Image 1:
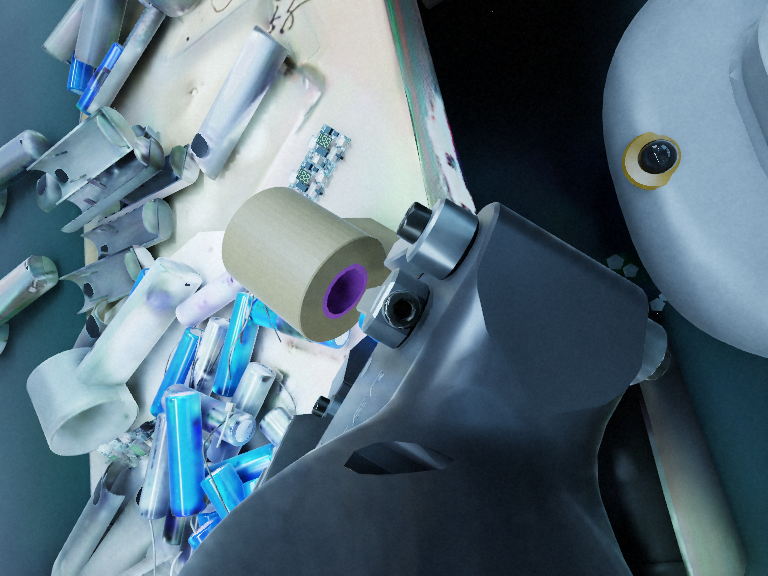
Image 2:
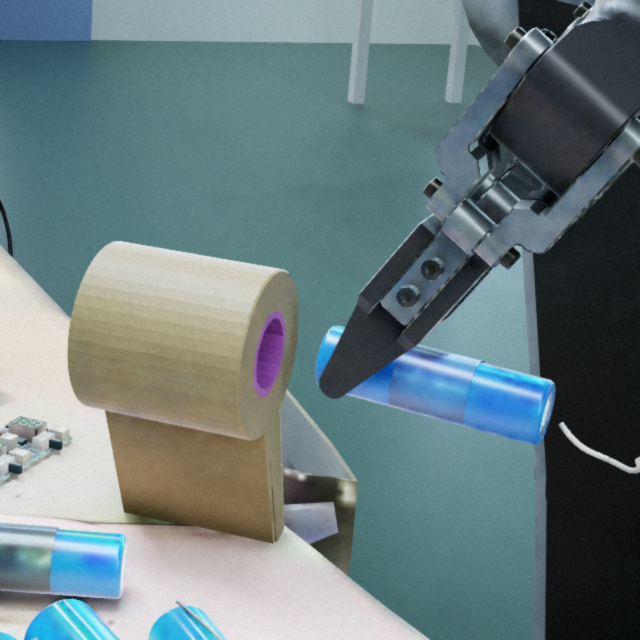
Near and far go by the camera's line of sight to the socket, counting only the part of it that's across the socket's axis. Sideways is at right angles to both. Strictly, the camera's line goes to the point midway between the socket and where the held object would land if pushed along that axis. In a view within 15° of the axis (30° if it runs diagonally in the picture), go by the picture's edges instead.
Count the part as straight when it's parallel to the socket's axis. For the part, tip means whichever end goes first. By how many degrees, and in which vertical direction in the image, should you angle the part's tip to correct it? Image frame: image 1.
2° down

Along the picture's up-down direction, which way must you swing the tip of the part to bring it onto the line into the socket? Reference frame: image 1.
Downward

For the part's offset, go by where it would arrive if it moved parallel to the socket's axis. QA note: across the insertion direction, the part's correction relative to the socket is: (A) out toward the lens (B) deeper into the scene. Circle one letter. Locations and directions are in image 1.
B

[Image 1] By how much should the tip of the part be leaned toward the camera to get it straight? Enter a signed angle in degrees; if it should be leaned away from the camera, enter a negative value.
-4°

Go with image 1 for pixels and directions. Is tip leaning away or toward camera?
toward
